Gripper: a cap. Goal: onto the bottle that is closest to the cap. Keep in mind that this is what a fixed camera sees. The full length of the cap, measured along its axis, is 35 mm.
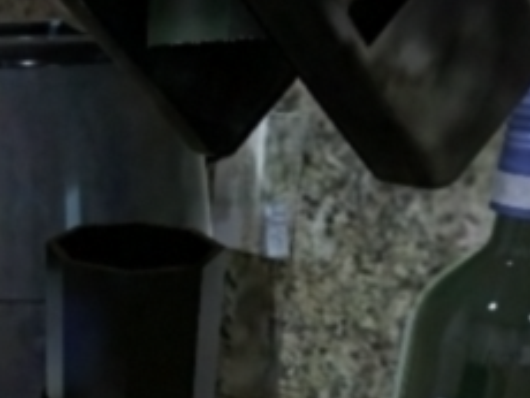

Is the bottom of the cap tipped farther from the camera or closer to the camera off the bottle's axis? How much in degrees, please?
3 degrees closer
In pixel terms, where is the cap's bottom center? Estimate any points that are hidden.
(270, 40)
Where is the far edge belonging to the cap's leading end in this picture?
(261, 43)
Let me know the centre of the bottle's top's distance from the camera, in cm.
9.9 cm
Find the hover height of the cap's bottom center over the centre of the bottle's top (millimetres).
27.4
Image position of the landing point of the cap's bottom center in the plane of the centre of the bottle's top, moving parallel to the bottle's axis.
(250, 242)
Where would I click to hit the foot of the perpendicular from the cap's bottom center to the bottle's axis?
(140, 46)
